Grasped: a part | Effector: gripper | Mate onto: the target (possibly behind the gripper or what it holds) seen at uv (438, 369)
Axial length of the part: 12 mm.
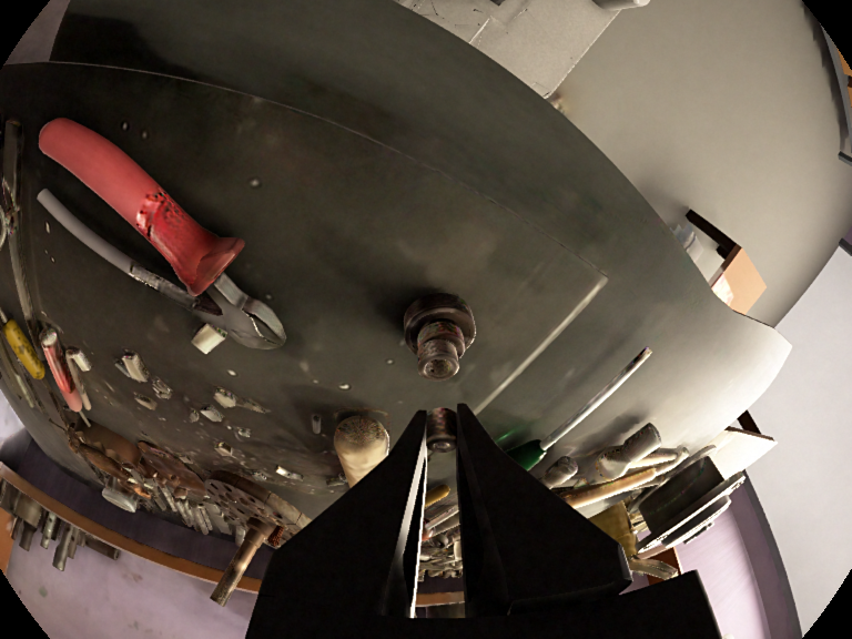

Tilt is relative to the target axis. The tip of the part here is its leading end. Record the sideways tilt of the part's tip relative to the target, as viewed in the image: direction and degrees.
Right, 5°
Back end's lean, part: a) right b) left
b
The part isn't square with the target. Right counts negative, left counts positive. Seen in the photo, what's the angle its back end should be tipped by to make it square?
-5°
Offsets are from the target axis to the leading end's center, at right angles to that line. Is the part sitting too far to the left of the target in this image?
Yes
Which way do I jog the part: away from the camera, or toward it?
toward
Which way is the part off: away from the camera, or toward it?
away
